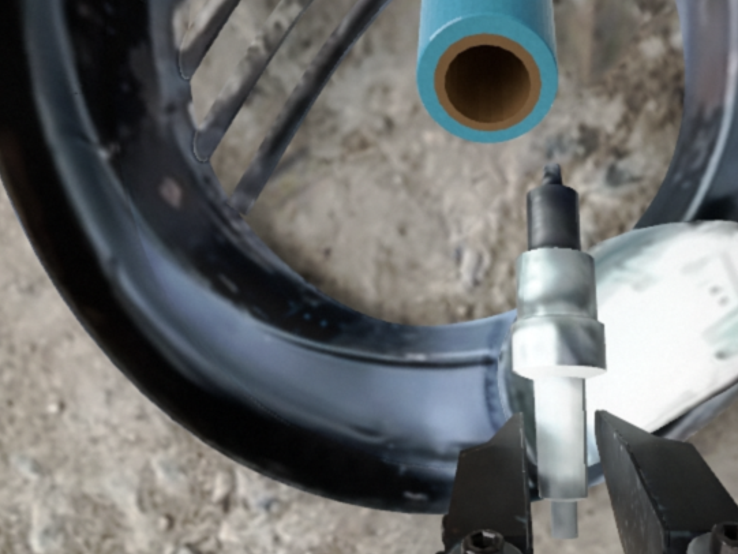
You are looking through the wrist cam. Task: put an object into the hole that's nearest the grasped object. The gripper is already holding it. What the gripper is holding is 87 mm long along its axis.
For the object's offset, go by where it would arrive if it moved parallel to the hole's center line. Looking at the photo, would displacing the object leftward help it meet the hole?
Yes
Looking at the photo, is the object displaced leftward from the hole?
No
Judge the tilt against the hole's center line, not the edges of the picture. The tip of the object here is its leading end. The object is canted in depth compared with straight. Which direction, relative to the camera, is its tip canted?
Toward the camera
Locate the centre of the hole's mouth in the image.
(487, 86)
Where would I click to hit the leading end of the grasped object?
(551, 166)
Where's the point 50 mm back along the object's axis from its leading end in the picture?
(559, 373)
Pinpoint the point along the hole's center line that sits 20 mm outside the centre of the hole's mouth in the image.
(487, 142)
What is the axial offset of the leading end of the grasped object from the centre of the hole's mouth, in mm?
30 mm
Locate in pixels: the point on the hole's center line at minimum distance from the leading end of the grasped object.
(488, 172)
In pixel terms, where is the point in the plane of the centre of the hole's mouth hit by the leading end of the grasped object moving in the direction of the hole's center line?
(545, 80)
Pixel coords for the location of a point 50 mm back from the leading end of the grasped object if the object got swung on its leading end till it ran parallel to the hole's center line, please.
(564, 353)
